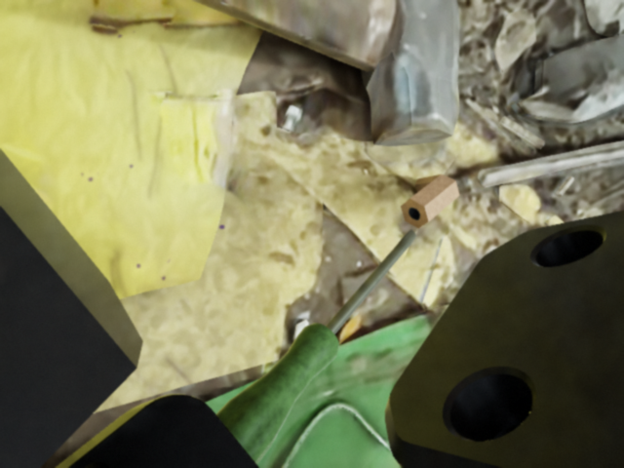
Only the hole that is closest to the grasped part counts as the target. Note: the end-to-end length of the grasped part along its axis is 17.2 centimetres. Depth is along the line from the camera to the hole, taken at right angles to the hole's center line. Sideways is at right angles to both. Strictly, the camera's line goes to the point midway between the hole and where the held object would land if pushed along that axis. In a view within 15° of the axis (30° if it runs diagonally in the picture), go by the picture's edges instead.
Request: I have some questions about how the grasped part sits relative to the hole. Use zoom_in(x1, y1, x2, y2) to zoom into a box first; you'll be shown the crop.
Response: zoom_in(360, 190, 460, 290)
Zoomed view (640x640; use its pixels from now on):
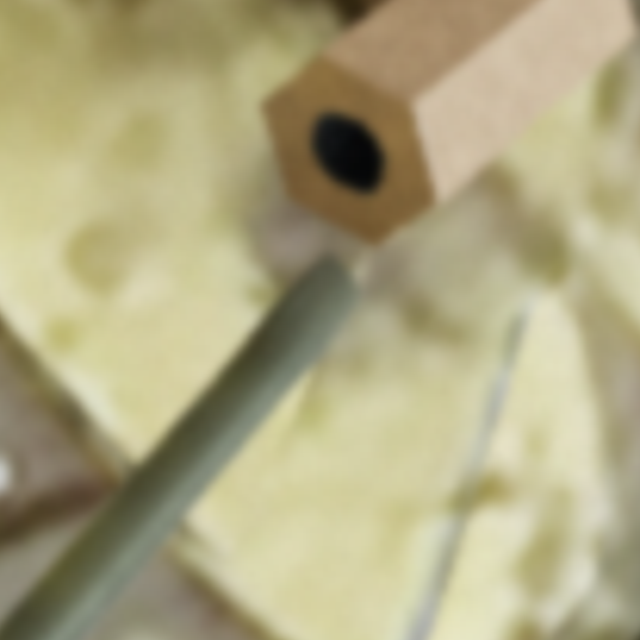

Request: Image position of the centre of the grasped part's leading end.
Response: [345, 274]

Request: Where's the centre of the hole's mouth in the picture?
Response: [347, 152]

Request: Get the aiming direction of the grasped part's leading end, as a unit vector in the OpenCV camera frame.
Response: [0.60, -0.54, 0.59]

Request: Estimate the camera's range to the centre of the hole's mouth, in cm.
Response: 22.0 cm

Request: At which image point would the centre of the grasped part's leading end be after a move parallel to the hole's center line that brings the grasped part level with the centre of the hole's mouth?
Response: [414, 214]

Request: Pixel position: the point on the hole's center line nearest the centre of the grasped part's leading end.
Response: [277, 210]

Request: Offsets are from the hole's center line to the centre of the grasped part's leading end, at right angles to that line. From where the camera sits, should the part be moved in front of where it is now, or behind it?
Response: behind

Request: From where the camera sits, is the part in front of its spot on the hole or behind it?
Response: in front

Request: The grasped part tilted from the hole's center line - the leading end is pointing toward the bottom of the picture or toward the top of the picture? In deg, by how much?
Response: up, 6°

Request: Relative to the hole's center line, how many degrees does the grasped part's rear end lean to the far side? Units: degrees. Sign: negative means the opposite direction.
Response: -2

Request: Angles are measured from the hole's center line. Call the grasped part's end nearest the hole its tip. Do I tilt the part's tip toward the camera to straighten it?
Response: Yes.
